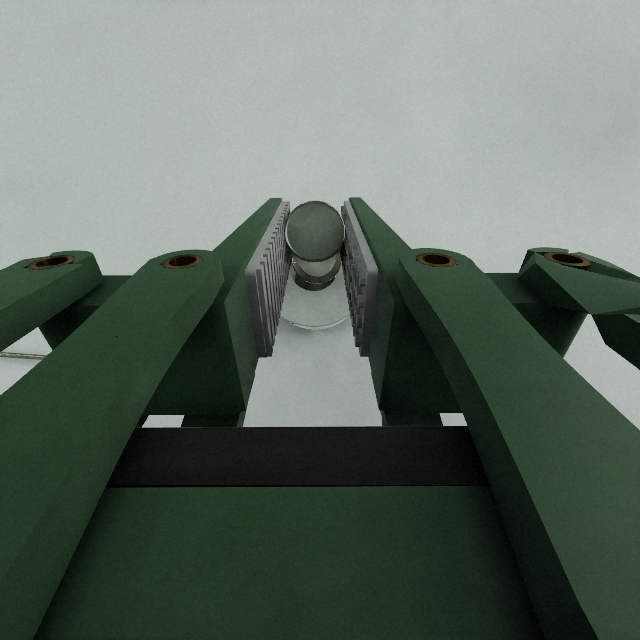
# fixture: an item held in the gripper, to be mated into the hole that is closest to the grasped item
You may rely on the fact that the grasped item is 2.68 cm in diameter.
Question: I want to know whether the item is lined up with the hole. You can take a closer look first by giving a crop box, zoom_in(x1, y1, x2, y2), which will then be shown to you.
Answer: zoom_in(260, 150, 420, 310)
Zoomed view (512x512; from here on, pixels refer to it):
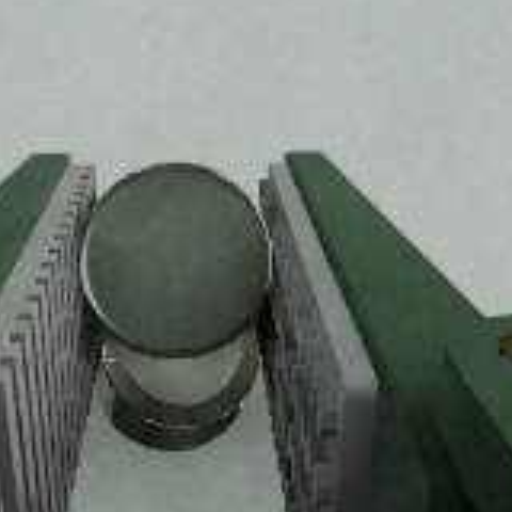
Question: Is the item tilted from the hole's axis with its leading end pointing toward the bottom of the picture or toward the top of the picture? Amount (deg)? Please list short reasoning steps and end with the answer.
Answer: Leading end at (182, 347)
50 mm back along its center line: (177, 290)
If it were straight, that would be at (175, 231)
The difference has a component of 57.4 px toward the bottom of the picture
At about 8.54 px/mm, that's 57.4 / 8.54 = 6.7 mm
Its back end leans asin(6.7 / 50) = 8° that way, so its leading end points toward the top of the picture
=> up, 8°
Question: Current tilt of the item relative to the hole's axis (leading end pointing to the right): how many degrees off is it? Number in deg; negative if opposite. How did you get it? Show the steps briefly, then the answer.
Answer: Leading end at (182, 347)
50 mm back along its center line: (177, 290)
If it were straight, that would be at (175, 231)
The difference has a component of 2.6 px to the right
At about 8.72 px/mm, that's 2.6 / 8.72 = 0.3 mm
Its back end leans asin(0.3 / 50) = 0° that way
=> 0
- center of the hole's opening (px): (171, 373)
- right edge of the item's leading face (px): (262, 347)
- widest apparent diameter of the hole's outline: 157 px
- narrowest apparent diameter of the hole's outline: 153 px
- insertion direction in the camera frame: [0.01, 0.06, 1.00]
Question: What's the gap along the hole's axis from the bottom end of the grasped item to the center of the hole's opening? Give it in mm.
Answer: Unclear from nearly end-on: probably 9 to 28 mm. A side view would help.
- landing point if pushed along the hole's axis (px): (183, 373)
